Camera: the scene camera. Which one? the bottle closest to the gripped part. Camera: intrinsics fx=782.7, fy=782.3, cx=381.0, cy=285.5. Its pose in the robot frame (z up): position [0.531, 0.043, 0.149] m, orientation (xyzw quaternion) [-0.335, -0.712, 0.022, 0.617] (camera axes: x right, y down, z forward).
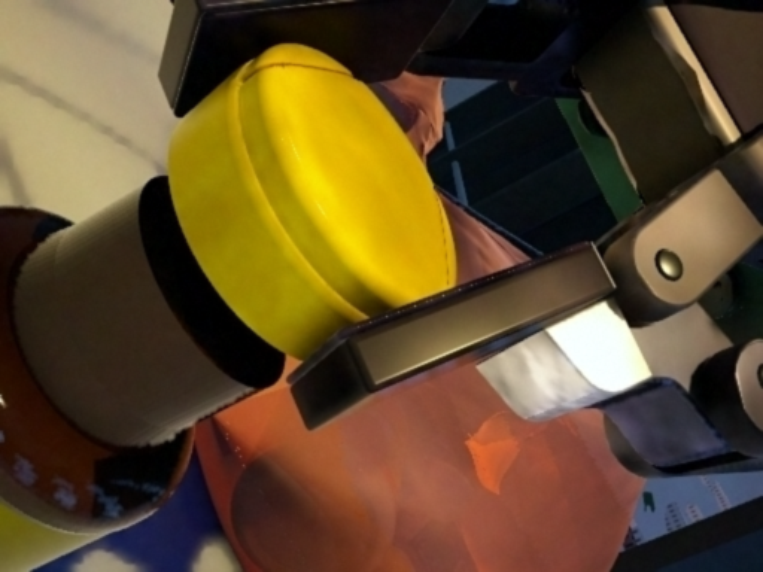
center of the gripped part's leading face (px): (282, 231)
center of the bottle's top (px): (219, 280)
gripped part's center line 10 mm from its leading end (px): (338, 196)
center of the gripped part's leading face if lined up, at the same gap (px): (283, 245)
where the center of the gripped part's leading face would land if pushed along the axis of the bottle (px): (220, 266)
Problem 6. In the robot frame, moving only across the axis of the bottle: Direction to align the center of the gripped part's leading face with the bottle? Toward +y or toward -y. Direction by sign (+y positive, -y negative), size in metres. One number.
0.001
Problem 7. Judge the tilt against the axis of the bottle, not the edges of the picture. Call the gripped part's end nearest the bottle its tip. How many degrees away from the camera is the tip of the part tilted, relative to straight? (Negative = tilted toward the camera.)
12.5°
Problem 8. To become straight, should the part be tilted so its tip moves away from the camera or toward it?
It should be tilted so its tip moves toward the camera.
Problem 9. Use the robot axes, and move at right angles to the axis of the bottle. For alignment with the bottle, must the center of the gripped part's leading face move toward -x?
no
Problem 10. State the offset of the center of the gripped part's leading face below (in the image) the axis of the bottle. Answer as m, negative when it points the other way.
-0.002
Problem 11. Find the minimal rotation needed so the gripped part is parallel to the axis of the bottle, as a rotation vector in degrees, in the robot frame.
[-6, -11, 0]
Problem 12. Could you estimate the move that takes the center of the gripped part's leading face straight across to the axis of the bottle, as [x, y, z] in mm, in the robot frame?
[3.0, 0.8, 0.0]
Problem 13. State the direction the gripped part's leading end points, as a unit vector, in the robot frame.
[-0.19, 0.11, -0.97]
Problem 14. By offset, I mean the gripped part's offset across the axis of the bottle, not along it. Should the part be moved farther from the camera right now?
No
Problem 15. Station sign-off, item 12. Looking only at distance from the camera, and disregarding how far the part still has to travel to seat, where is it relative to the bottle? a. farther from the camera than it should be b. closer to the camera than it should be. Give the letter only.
a
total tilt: 12.9°
